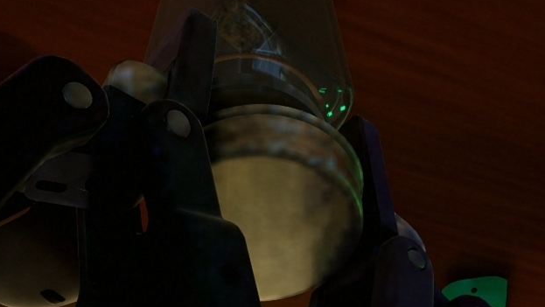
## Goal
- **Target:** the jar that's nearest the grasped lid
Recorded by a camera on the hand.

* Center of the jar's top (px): (239, 171)
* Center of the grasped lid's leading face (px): (257, 191)
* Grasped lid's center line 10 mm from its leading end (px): (257, 226)
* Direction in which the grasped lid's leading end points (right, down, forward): [0.02, -0.63, 0.78]
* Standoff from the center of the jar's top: 5 mm
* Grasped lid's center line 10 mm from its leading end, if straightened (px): (260, 223)
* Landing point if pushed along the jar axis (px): (256, 176)
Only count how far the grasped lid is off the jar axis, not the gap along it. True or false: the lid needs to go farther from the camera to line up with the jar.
False
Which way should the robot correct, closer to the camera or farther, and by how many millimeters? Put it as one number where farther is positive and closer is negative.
-2 mm
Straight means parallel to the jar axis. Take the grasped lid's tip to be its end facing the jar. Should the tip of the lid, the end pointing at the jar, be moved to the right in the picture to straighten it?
No
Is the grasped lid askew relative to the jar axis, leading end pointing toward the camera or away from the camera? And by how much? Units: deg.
Toward, 5 degrees
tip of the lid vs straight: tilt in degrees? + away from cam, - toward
-5°
